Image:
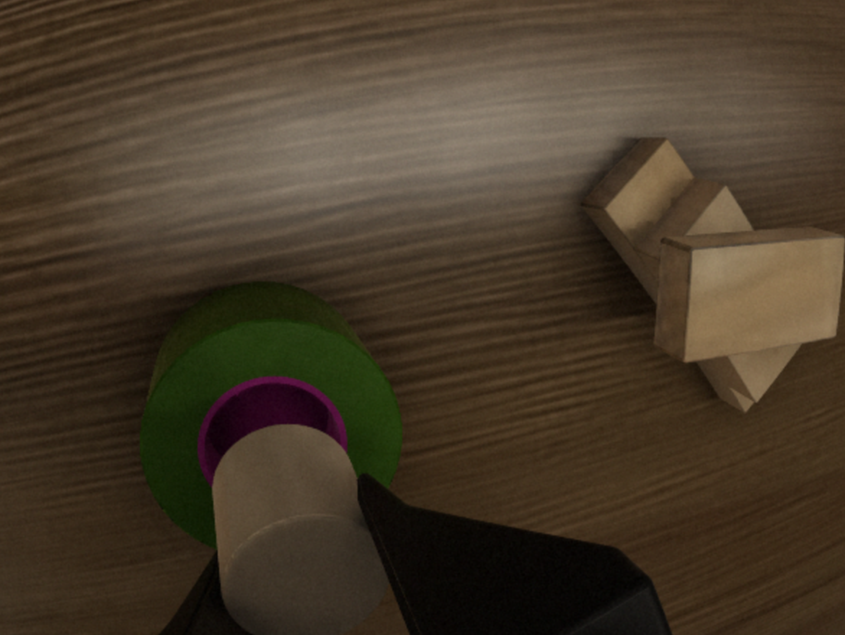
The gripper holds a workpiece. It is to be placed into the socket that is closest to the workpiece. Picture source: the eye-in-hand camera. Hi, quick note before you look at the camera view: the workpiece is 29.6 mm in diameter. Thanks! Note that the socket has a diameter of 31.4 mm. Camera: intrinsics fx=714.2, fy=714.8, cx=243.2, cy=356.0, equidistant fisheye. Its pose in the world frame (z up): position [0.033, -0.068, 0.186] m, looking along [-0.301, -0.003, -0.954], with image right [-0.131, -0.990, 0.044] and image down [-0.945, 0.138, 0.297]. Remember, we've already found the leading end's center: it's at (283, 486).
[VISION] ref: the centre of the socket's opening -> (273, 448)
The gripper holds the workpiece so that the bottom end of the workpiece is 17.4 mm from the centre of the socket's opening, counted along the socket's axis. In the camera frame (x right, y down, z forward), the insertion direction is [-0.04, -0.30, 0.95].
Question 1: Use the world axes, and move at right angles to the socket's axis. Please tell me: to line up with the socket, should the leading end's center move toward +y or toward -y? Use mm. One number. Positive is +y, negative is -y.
+0.7
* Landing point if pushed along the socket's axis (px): (276, 450)

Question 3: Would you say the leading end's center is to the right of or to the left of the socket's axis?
Right

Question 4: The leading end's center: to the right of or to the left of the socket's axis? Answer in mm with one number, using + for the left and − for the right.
-0.6
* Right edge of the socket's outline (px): (341, 434)

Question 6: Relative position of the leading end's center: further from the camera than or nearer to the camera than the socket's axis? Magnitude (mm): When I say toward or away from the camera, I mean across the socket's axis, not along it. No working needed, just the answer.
Further, 0.6 mm
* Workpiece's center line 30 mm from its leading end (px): (306, 584)

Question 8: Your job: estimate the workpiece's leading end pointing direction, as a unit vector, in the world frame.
[0.11, 0.02, -0.99]
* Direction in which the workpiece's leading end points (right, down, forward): [-0.08, -0.40, 0.91]
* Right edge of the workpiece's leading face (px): (354, 470)

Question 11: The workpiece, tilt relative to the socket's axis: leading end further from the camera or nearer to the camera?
Nearer

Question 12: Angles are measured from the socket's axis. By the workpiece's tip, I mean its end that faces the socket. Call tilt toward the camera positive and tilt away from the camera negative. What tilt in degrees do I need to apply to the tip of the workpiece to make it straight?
-7°

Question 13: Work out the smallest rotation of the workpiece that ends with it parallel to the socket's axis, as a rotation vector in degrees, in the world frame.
[-1, 7, 0]
